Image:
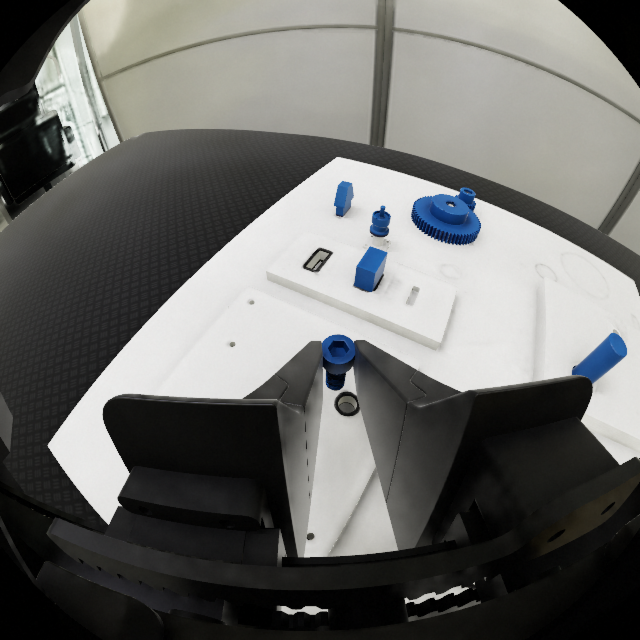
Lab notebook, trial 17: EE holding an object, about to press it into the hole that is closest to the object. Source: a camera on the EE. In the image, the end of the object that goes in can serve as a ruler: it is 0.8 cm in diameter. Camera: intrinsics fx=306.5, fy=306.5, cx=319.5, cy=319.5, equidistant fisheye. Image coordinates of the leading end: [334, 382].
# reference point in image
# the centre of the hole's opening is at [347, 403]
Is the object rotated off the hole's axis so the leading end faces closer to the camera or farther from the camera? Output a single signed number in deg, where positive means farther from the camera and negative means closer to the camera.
0
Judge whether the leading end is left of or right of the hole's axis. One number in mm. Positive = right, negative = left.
-7.1
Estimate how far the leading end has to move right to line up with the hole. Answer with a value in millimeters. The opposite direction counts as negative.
7.1
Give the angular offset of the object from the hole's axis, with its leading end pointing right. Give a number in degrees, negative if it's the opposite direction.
0
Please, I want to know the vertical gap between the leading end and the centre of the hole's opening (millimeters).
15.0
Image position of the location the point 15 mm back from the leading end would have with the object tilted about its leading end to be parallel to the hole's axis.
[336, 365]
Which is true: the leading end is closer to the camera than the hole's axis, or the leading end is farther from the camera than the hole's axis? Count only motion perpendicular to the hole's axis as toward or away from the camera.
farther
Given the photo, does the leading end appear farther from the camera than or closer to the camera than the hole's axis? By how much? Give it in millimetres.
2.7 mm farther
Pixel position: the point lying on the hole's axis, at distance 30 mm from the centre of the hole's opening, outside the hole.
[354, 374]
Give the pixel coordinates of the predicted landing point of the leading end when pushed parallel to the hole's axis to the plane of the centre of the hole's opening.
[333, 396]
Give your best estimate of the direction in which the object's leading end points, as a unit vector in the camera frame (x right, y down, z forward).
[0.00, 0.60, 0.80]
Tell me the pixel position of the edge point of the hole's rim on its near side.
[346, 412]
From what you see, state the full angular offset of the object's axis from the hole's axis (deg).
0
